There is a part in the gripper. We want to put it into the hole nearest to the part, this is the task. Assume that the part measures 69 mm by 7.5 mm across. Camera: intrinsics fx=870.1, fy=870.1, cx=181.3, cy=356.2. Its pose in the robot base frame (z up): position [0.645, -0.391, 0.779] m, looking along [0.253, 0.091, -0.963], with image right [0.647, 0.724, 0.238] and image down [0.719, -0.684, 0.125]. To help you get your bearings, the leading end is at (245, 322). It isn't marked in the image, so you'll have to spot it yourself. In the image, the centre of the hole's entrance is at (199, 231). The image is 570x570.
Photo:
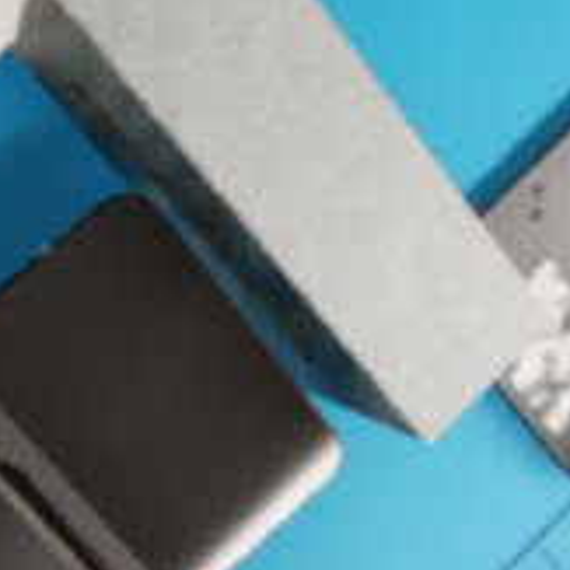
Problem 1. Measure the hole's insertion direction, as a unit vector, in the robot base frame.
[0.00, 1.00, 0.00]
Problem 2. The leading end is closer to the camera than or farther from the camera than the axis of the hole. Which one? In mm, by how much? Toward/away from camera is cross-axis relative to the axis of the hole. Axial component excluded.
Can't tell exactly from this view: somewhere between 0.0 mm and 13.0 mm farther. I'd look again from closer, or from another side.
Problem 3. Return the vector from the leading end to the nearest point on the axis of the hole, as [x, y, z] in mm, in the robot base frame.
[-18.5, 0.0, -2.3]
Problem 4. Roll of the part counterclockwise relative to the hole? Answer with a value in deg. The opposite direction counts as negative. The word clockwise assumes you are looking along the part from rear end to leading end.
-0.3
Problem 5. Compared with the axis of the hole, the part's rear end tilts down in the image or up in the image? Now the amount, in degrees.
Up, 2.3°
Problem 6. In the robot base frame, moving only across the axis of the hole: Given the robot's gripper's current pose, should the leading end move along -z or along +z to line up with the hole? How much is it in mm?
Hard to tell from this view: probably between 10.0 mm -z and 1.0 mm +z. A closer look or another angle would help.
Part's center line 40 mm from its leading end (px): (85, 462)
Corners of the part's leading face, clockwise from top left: (137, 191), (145, 189), (348, 446), (332, 437)
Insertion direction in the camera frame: [0.72, -0.68, 0.09]
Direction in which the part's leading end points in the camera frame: [0.75, -0.65, 0.09]
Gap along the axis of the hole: 5.1 mm
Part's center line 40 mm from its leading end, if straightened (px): (91, 468)
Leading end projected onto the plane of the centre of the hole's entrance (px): (264, 304)
